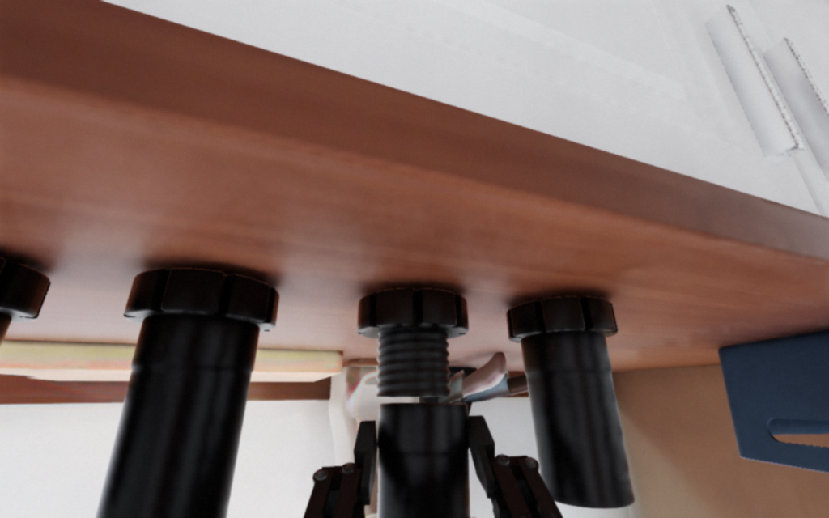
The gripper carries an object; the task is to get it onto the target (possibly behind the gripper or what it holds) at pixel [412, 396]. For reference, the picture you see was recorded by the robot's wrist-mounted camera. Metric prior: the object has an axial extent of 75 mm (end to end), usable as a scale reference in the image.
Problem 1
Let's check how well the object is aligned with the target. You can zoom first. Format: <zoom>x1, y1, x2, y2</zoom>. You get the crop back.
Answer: <zoom>310, 318, 510, 518</zoom>
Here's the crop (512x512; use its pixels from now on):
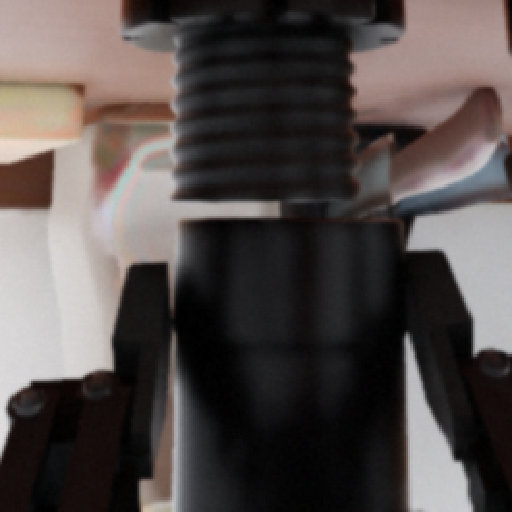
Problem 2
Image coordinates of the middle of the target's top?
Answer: [262, 202]
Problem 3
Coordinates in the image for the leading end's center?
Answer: [289, 218]
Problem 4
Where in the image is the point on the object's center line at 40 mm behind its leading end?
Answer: [290, 464]
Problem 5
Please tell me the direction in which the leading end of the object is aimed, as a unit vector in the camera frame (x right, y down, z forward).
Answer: [0.00, -0.93, 0.37]
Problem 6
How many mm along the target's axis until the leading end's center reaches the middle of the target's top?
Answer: 3.0 mm
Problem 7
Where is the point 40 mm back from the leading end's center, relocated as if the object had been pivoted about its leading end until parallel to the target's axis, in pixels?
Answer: [294, 464]
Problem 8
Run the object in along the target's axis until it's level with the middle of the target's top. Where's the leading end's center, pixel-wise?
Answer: [289, 201]
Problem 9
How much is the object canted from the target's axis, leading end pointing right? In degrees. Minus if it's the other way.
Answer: +0.9
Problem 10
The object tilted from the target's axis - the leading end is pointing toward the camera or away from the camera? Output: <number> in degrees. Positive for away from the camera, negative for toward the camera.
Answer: +0.1
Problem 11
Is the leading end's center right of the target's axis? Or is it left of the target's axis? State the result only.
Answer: right
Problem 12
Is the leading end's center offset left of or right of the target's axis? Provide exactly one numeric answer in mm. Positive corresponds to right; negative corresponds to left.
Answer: +5.0
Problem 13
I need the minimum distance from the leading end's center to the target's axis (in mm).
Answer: 9.4 mm
